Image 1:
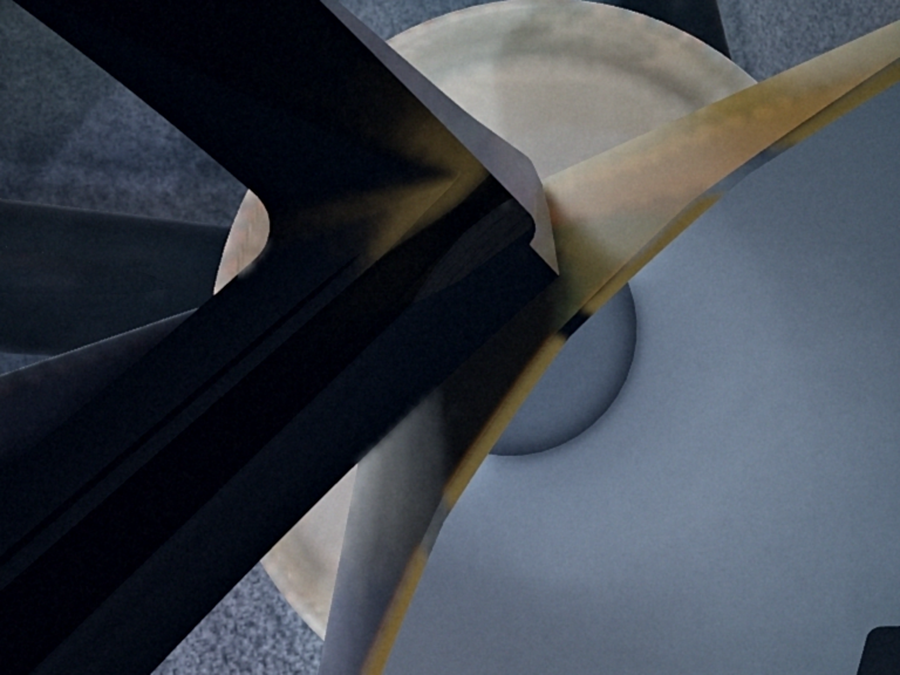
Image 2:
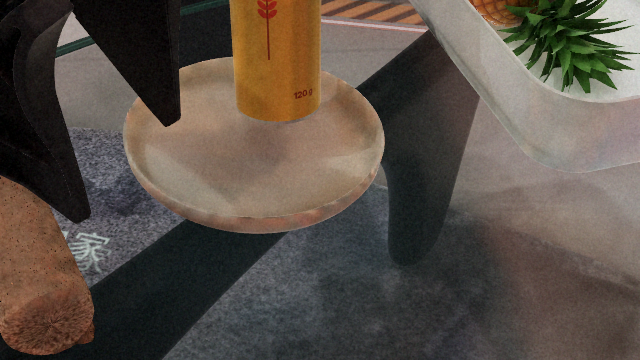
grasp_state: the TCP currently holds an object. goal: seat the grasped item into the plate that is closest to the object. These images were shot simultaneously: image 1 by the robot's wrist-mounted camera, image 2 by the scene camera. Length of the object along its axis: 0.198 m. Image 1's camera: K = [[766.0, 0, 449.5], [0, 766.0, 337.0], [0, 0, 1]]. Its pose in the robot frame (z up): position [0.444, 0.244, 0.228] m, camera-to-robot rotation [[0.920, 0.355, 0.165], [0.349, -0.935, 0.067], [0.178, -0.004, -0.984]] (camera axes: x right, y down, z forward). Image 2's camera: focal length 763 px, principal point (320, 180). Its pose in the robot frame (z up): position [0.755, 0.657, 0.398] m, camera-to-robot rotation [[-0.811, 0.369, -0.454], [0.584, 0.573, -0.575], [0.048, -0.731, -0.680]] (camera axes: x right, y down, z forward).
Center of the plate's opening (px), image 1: (570, 362)
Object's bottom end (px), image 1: (513, 333)
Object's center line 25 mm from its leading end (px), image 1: (529, 346)
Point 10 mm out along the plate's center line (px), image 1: (582, 363)
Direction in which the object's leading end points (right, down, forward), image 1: [-0.06, -0.12, 0.99]
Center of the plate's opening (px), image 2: (254, 127)
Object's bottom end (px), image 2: (278, 104)
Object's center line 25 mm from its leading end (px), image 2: (277, 74)
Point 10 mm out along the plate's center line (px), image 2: (254, 117)
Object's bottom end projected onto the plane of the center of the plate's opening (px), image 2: (278, 118)
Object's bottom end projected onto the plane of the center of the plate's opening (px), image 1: (499, 333)
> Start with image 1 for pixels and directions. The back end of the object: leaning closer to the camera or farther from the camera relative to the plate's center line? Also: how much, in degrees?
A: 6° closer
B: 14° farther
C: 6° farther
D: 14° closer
A
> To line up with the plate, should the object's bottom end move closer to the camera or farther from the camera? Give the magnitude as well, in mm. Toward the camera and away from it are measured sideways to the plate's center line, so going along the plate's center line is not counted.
20.6 mm farther
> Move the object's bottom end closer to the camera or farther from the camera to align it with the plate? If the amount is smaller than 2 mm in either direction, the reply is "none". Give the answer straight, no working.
Farther
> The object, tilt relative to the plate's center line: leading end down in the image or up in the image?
Up
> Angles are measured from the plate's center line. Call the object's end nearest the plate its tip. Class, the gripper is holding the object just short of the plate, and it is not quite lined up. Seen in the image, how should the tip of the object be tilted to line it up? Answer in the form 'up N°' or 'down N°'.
down 7°
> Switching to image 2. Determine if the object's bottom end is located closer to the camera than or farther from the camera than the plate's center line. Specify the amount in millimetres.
11.7 mm farther
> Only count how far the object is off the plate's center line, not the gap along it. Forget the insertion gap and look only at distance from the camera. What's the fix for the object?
Move it toward the camera.
